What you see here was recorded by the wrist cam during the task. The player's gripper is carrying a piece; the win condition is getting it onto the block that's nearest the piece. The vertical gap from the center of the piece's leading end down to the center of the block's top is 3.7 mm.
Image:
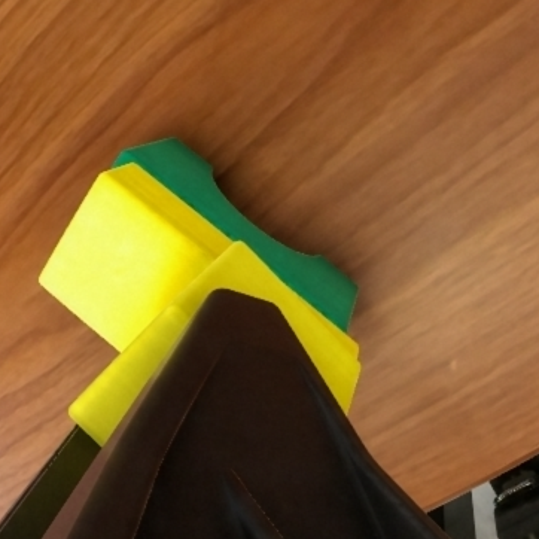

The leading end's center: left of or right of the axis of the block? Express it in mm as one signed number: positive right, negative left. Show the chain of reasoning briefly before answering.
Leading end at [248, 348], block at [183, 328]
Gap along the axis ≈ 3.7 mm
Pushed straight on, it lands at [253, 339]
Its miss has a component of 70.1 px right
Scale that way ≈ 5.19 px/mm
Offset = 70.1 / 5.19 = 13.5 mm
Answer: +13.5

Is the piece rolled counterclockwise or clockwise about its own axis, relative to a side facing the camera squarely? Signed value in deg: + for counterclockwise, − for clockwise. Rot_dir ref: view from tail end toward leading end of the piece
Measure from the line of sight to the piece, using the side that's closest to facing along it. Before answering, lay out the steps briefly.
Across its leading end, its midline runs from [188, 287] to [306, 406]
Square to the camera, that would run from [177, 302] to [319, 393]
So it's rolled about 15° clockwise
Answer: -15

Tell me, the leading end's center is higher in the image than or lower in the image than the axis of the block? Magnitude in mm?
Lower, 0.8 mm

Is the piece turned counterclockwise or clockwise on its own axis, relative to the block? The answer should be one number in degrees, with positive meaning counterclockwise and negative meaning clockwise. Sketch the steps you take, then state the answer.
Across its leading end, its midline runs from [188, 287] to [306, 406]
Matched to the block, that would run from [182, 294] to [313, 400]
So it's rolled about 7° clockwise
Answer: -7

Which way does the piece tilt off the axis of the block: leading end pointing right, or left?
Right

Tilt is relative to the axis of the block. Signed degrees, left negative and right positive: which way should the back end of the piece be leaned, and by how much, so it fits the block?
+3°

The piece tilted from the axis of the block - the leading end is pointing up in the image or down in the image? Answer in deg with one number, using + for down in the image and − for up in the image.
-4
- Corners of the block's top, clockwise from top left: [100, 169], [356, 379], [261, 469], [33, 282]
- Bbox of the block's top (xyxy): [33, 169, 356, 469]
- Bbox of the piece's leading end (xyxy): [143, 235, 365, 442]
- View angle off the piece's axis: 34°
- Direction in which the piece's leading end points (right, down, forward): [0.32, -0.42, 0.85]
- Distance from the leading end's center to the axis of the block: 13.5 mm
